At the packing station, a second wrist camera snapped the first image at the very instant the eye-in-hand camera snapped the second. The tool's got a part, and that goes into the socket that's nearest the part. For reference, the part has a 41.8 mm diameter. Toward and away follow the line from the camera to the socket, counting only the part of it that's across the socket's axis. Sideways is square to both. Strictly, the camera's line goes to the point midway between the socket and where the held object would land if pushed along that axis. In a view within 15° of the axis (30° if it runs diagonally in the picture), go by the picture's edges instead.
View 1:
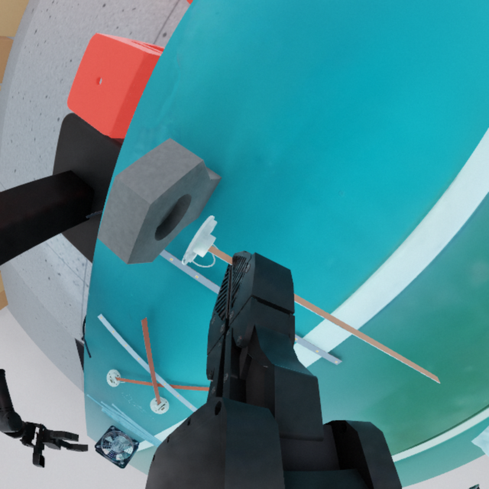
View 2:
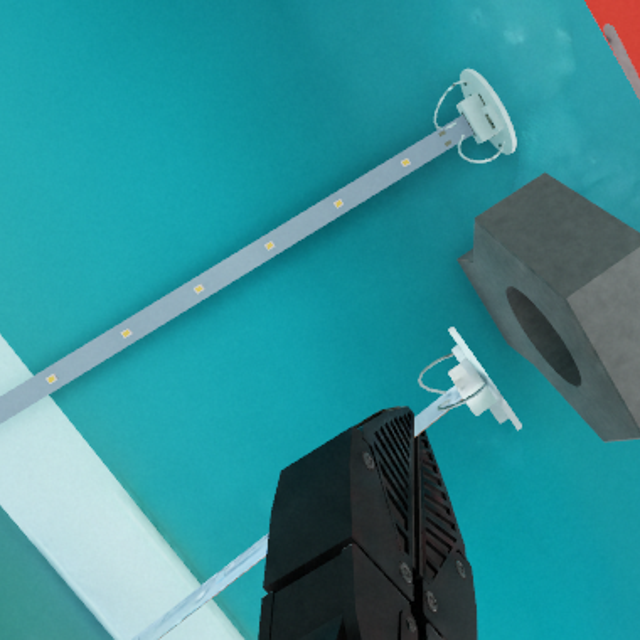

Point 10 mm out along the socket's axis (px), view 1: (183, 225)
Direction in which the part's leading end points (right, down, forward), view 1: [-0.85, -0.52, -0.04]
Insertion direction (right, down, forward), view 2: [0.83, -0.53, 0.17]
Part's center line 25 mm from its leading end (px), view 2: (429, 417)
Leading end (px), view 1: (197, 239)
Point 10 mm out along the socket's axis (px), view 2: (519, 351)
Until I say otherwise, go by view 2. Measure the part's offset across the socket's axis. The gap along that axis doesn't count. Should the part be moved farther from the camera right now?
Yes
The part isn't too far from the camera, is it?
No, it isn't.
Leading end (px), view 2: (487, 375)
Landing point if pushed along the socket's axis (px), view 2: (543, 335)
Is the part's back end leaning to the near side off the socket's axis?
No
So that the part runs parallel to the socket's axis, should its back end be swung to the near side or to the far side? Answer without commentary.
Near side
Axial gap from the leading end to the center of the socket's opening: 25.1 mm
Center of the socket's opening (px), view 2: (541, 335)
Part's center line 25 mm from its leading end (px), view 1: (225, 257)
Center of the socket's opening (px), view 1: (173, 217)
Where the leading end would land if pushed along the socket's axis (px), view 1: (171, 219)
